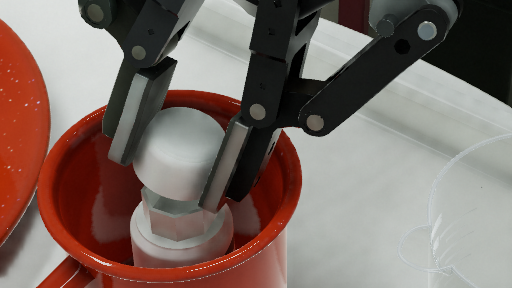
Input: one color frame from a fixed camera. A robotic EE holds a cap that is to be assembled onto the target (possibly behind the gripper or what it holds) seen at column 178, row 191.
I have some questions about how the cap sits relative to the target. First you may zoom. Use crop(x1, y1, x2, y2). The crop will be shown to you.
crop(120, 120, 270, 270)
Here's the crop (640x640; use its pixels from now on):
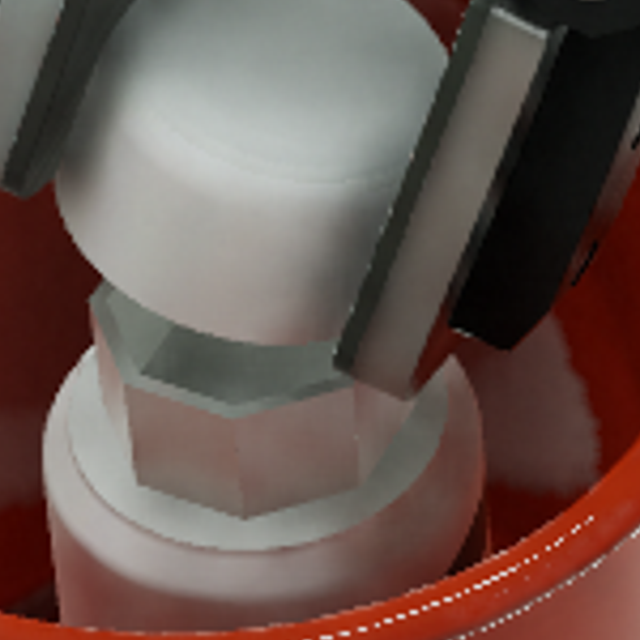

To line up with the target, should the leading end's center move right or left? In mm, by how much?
1 mm left

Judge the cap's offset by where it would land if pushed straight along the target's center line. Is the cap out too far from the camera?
Yes

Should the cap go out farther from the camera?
No
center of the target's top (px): [249, 303]
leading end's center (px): [248, 198]
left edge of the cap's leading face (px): [53, 181]
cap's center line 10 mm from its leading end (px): [272, 113]
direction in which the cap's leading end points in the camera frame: [-0.24, 0.70, 0.68]
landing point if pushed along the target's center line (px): [257, 290]
